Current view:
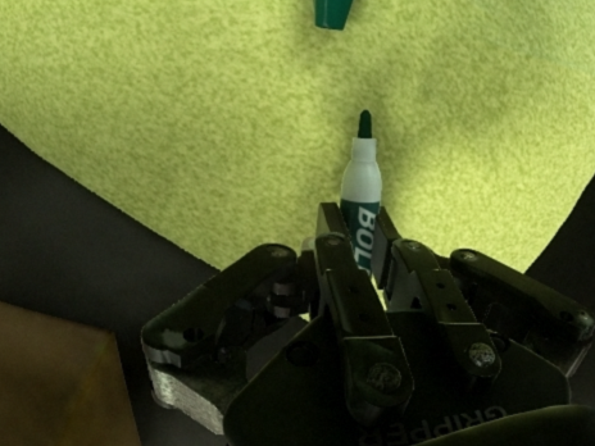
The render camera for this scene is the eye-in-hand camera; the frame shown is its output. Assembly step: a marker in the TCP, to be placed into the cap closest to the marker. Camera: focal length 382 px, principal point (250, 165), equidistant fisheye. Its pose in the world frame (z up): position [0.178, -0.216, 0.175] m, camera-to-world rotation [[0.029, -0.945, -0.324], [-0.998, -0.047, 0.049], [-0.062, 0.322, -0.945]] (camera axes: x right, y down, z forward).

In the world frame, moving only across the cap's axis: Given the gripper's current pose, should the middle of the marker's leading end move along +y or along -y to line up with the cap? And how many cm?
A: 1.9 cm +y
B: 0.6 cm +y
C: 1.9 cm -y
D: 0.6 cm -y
A
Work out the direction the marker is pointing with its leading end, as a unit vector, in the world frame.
[0.98, 0.01, -0.21]
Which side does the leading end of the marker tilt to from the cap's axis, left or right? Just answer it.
left
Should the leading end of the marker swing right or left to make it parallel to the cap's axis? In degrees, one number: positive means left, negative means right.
-7
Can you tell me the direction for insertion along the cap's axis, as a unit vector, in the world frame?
[1.00, -0.07, 0.00]
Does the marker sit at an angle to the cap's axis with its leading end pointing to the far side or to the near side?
far side
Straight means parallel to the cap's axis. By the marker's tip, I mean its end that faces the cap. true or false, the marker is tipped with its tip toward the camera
false
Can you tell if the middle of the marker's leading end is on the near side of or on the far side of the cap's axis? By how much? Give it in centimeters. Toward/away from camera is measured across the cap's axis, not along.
Hard to tell from this view: somewhere between 2.6 cm to the near side and 0.3 cm to the far side. A closer look or another angle would help.
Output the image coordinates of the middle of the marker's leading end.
(365, 109)
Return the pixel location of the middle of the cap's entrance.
(329, 28)
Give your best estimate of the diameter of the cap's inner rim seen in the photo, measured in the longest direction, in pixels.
26 px
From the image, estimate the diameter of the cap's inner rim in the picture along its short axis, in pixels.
1 px
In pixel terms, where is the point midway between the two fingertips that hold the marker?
(353, 222)
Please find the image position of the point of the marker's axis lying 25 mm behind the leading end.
(362, 169)
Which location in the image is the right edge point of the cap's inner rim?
(342, 30)
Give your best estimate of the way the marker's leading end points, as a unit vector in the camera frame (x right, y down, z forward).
[0.03, -0.99, -0.11]
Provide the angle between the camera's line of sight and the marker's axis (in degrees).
87°
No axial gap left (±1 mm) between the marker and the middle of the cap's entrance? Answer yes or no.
no
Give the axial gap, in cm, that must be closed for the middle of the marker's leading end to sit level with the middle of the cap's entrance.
3.1 cm
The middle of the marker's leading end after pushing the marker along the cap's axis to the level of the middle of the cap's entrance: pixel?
(377, 35)
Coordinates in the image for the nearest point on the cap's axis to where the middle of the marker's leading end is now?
(319, 100)
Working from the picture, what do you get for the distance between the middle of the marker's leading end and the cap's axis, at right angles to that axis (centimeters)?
2.0 cm
